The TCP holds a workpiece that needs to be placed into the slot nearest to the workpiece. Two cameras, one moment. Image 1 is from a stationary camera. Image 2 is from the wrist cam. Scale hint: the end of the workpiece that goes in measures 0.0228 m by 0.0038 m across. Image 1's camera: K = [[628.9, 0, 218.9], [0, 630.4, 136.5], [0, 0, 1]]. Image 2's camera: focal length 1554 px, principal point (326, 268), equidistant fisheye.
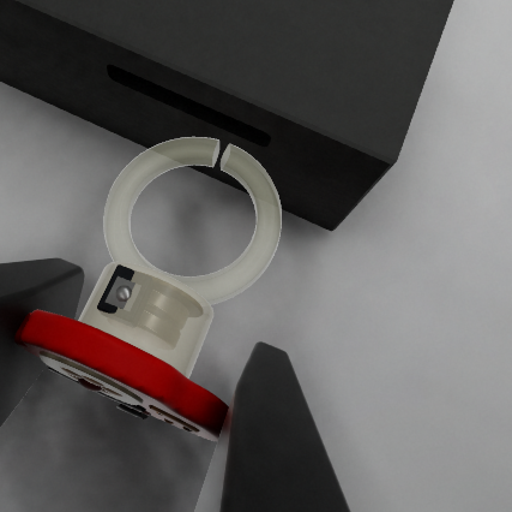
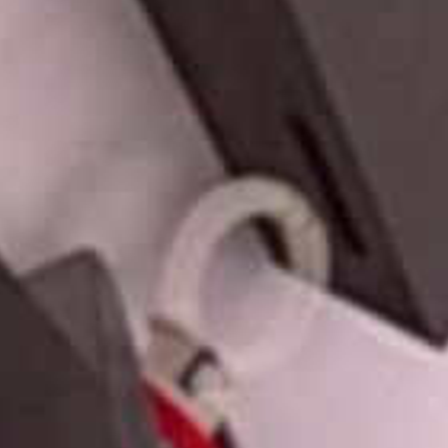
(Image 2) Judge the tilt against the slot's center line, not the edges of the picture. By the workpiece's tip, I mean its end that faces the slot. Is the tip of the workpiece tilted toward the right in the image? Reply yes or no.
no
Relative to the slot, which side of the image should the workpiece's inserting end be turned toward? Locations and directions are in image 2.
Right
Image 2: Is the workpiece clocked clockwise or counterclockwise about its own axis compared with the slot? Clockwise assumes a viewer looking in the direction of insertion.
Counterclockwise
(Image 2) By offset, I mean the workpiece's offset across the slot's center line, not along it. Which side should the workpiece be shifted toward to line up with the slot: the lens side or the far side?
the lens side
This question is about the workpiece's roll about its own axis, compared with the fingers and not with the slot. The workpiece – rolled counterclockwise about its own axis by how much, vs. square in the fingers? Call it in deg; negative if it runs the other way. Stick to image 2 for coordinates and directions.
1
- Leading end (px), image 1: (225, 145)
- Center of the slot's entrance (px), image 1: (187, 105)
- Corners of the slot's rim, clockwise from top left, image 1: (105, 61), (272, 135), (267, 149), (108, 78)
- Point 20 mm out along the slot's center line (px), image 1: (114, 243)
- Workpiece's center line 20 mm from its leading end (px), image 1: (165, 277)
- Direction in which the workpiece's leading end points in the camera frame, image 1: [0.37, -0.80, 0.47]
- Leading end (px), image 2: (304, 208)
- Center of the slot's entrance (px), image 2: (328, 187)
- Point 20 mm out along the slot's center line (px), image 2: (206, 314)
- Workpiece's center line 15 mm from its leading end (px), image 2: (227, 305)
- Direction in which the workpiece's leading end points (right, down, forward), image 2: [0.57, -0.74, 0.36]
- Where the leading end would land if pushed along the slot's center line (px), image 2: (307, 206)
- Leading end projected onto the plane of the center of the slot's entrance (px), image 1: (226, 143)
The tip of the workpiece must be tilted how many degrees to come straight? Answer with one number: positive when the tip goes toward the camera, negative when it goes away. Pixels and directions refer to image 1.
+5°
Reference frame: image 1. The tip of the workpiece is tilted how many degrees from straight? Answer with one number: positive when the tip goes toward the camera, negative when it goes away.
-5°
